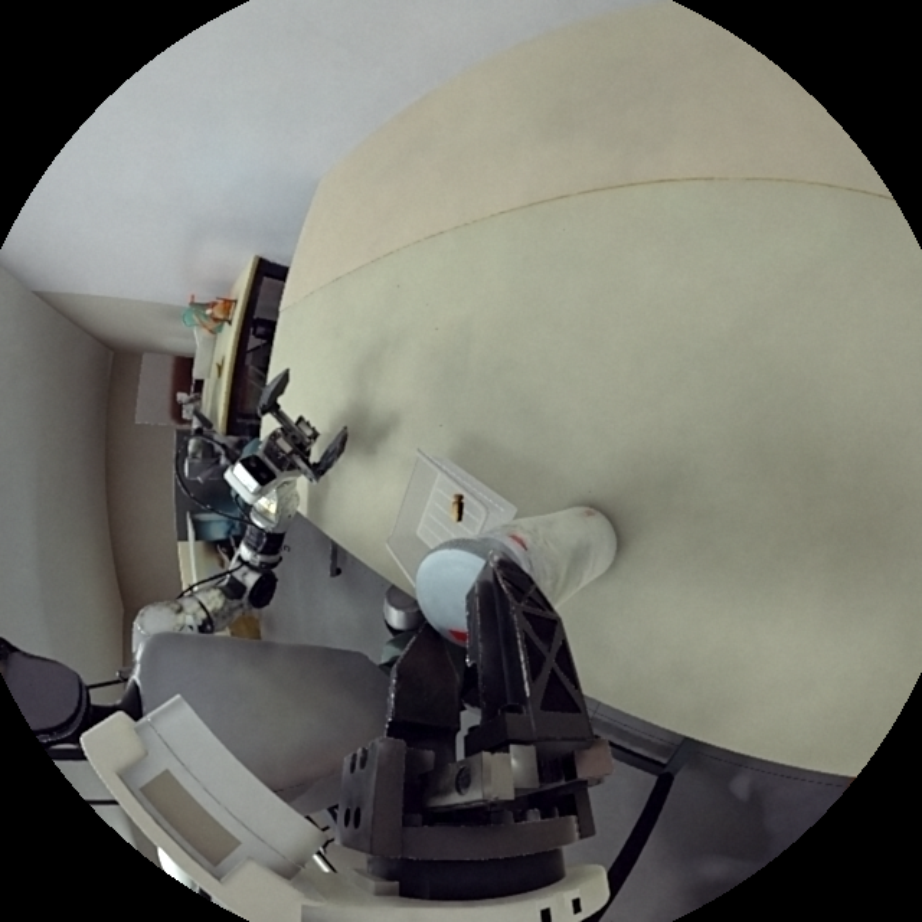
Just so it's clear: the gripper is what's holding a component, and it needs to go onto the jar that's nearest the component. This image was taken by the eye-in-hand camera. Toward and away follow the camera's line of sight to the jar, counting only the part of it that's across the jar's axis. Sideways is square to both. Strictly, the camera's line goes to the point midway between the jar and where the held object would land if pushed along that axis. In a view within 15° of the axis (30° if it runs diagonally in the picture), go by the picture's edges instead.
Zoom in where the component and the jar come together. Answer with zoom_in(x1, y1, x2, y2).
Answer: zoom_in(390, 490, 590, 690)
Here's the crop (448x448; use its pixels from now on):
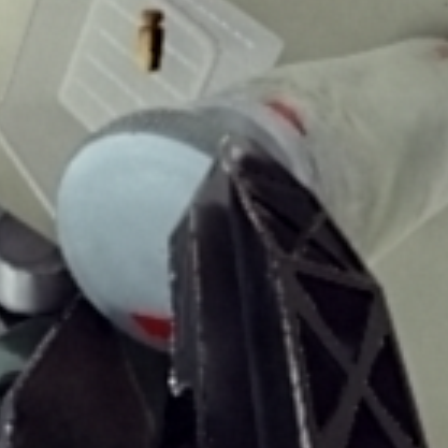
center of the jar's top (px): (215, 212)
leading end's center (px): (186, 229)
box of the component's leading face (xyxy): [77, 107, 312, 337]
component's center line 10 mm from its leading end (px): (159, 254)
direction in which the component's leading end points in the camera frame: [0.50, -0.15, 0.85]
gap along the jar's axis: 7.5 mm
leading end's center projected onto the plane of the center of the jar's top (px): (210, 219)
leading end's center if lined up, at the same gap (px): (190, 221)
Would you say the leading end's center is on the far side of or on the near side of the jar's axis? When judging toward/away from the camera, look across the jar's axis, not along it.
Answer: far side
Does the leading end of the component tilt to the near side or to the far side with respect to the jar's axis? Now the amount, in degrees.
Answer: far side, 5°
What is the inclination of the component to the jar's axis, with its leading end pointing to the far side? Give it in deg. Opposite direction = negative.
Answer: 5
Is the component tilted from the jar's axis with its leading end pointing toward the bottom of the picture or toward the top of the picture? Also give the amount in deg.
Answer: up, 15°
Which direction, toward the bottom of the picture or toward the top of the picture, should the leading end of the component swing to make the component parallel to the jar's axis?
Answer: down
